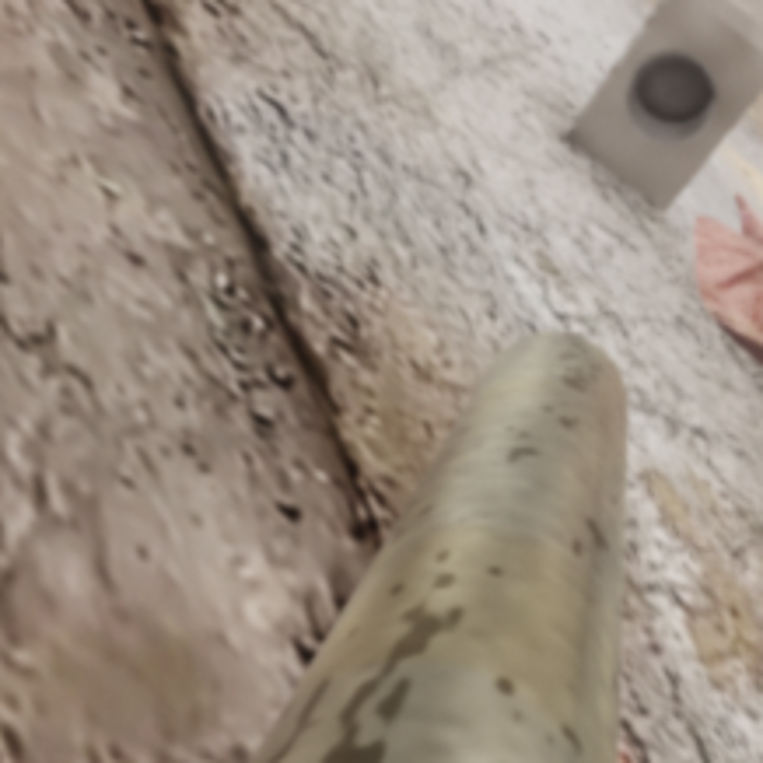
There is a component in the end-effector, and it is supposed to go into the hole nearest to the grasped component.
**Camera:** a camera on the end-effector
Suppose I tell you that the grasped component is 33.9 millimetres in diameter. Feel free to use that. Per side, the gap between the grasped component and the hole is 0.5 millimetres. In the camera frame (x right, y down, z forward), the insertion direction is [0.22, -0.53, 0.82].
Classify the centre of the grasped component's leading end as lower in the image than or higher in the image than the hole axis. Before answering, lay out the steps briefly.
Leading end at [552, 405], hole at [670, 98]
Gap along the axis ≈ 268.2 mm
Pushed straight in, it lands at [657, 109]
Its miss has a component of 11.2 px down in the image
Scale that way ≈ 2.51 px/mm
Offset = 11.2 / 2.51 = 4.5 mm
Answer: Lower
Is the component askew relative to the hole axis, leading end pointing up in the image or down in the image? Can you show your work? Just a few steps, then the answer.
Leading end at [552, 405]
50 mm back along its center line: [535, 464]
If it were straight, that would be at [511, 523]
The difference has a component of 56.1 px up in the image
At about 4.44 px/mm, that's 56.1 / 4.44 = 12.6 mm
Its rear end leans asin(12.6 / 50) = 15° that way, so its leading end points down in the image
Answer: Down
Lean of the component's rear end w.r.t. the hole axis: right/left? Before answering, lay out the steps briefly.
Leading end at [552, 405]
50 mm back along its center line: [535, 464]
If it were straight, that would be at [511, 523]
The difference has a component of 20.7 px right
At about 5.19 px/mm, that's 20.7 / 5.19 = 4.0 mm
Its rear end leans asin(4.0 / 50) = 5° that way, so its leading end points left
Answer: Right
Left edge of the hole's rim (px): [627, 96]
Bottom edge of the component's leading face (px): [548, 477]
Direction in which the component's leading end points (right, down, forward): [0.14, -0.31, 0.94]
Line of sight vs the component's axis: 13°
